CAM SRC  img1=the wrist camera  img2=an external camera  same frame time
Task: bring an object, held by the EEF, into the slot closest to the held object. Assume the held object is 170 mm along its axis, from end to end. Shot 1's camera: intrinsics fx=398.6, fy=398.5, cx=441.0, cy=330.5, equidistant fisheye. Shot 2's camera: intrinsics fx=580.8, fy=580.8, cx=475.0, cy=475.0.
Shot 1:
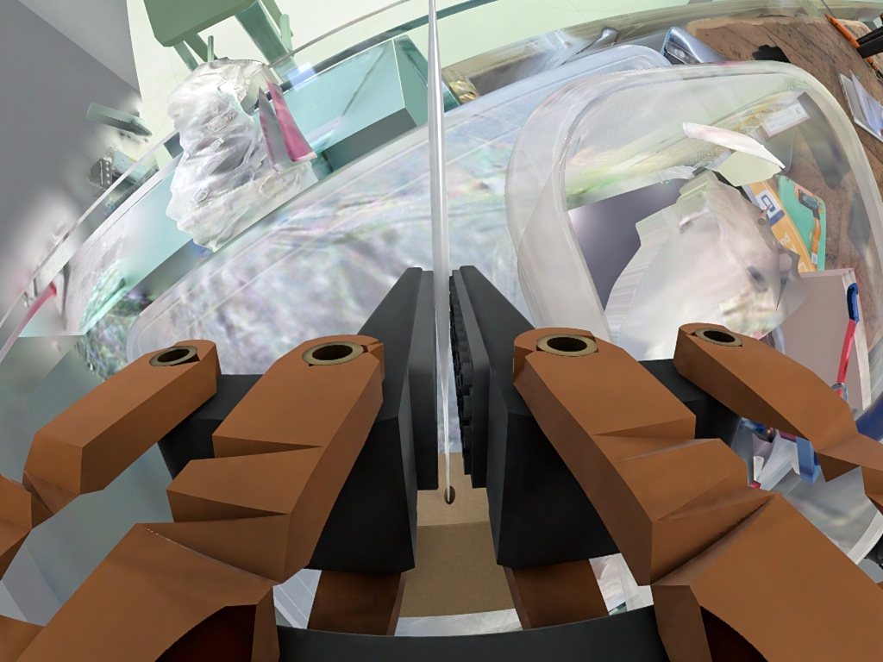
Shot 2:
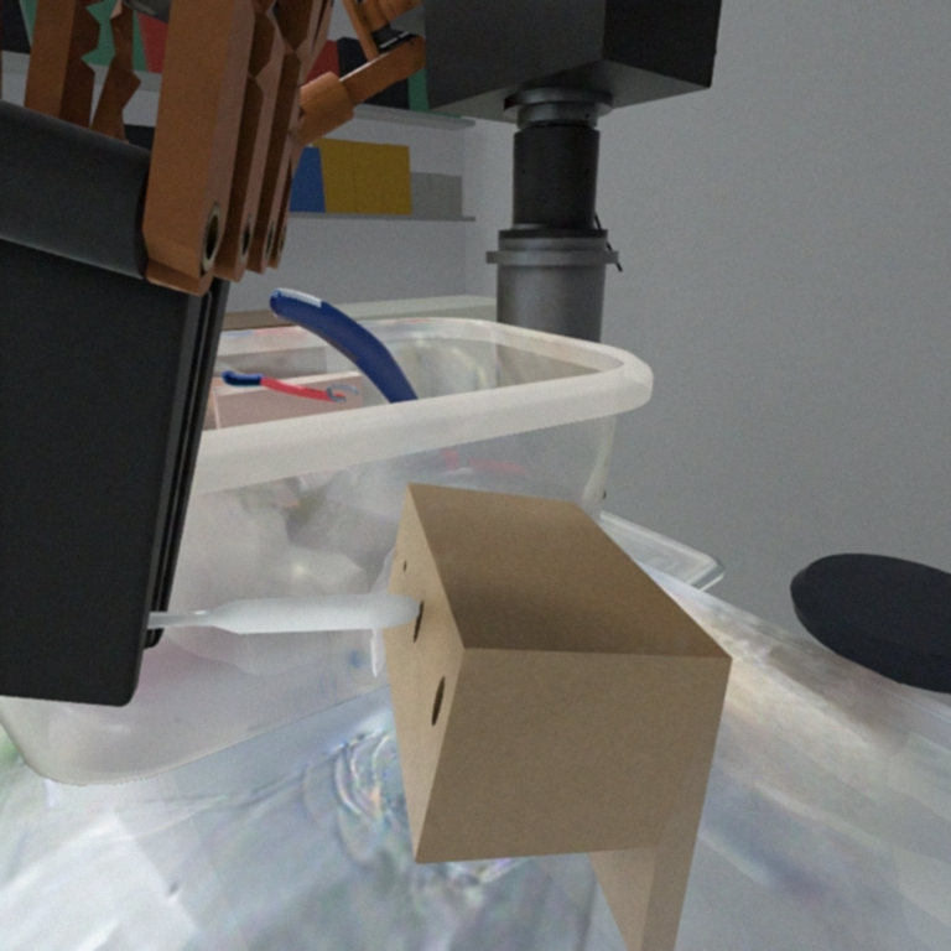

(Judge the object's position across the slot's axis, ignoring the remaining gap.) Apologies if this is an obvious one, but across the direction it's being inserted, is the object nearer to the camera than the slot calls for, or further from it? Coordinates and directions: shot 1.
nearer
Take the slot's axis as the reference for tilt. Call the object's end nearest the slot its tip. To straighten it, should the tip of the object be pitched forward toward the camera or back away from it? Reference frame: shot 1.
The tip should be pitched back away from the camera.
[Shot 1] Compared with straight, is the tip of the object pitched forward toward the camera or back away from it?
The tip is pitched forward toward the camera.
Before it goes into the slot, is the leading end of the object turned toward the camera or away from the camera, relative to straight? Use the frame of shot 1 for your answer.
toward
